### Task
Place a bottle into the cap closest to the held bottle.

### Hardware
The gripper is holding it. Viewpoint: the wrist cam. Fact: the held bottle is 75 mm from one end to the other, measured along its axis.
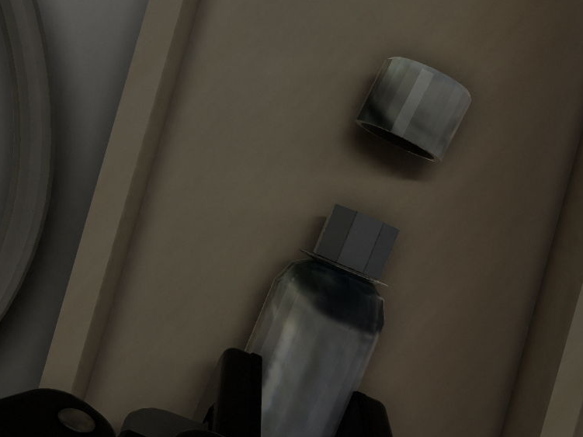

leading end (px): [365, 216]
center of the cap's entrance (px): [397, 141]
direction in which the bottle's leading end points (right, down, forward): [0.38, -0.92, -0.01]
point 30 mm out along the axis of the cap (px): [324, 285]
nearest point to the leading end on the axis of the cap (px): [360, 214]
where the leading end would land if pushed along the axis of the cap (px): [403, 142]

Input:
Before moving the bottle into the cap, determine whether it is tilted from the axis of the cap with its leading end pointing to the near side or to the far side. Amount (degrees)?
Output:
0 degrees

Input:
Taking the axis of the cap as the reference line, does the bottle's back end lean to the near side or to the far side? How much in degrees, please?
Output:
0 degrees
